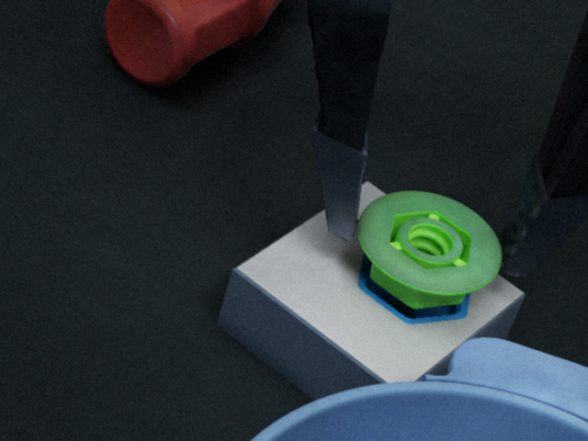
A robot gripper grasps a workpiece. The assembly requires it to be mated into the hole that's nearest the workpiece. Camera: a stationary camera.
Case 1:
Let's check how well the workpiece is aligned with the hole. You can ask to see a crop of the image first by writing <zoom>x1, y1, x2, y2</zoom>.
<zoom>320, 170, 510, 360</zoom>
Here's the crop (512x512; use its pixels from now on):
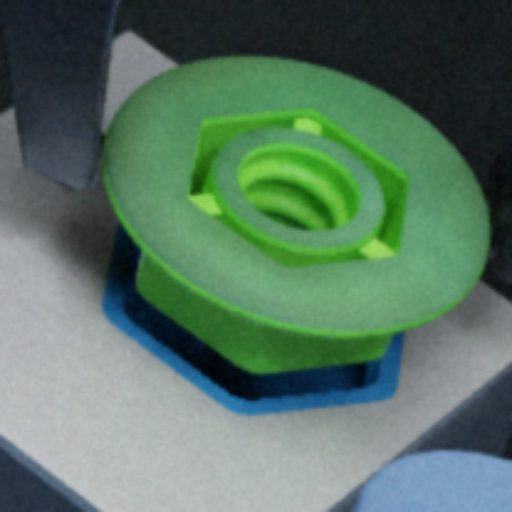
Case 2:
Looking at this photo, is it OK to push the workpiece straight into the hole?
Yes. It's lined up and straight, so guide it straight in.
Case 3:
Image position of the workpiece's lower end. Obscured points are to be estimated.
(266, 279)
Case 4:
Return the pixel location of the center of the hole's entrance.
(257, 298)
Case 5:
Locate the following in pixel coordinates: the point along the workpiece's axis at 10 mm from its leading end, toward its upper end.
(294, 201)
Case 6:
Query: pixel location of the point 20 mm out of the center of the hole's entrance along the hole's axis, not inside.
(316, 144)
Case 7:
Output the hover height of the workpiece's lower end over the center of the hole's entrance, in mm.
2.9 mm
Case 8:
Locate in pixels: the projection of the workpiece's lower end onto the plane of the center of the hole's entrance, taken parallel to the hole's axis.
(258, 300)
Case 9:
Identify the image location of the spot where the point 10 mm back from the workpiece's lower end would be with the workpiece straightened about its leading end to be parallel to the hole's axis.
(296, 202)
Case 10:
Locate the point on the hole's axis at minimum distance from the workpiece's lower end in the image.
(266, 277)
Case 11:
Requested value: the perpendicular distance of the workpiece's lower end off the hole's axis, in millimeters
0.3 mm
